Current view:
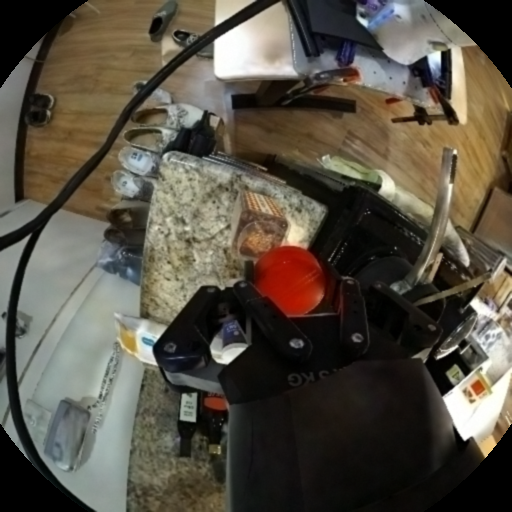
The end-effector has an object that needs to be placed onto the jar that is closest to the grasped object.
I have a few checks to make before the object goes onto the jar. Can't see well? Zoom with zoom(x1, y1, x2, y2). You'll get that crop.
zoom(210, 200, 350, 340)
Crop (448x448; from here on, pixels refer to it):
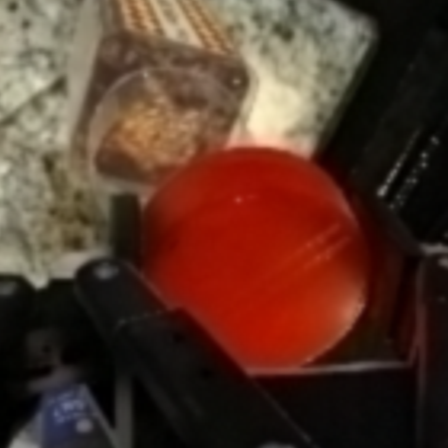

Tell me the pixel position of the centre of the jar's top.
(176, 174)

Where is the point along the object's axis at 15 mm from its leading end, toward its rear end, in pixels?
(253, 279)

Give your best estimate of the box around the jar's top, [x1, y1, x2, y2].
[91, 96, 258, 242]

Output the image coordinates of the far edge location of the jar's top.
(199, 238)

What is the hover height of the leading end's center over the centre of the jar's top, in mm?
37

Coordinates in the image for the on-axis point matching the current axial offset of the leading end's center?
(197, 246)

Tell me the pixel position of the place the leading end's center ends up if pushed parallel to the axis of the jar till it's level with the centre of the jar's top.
(215, 175)

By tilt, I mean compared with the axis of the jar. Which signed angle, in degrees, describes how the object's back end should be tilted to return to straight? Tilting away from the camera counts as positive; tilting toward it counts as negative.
+4°

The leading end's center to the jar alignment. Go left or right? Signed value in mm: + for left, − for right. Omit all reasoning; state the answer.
11

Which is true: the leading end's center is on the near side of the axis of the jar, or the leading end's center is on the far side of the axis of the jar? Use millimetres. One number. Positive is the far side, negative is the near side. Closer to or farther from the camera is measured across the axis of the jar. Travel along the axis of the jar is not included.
5

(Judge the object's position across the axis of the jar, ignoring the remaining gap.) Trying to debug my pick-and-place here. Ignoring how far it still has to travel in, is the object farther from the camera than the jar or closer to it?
Farther
